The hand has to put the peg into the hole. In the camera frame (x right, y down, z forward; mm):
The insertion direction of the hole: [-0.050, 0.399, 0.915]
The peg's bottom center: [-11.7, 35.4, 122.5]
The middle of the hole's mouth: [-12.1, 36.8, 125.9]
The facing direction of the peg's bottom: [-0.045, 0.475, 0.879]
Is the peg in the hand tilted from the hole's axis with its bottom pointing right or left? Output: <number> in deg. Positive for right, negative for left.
0

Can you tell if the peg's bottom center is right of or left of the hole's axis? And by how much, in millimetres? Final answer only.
right, 0.2 mm

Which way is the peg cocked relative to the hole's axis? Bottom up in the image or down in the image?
down
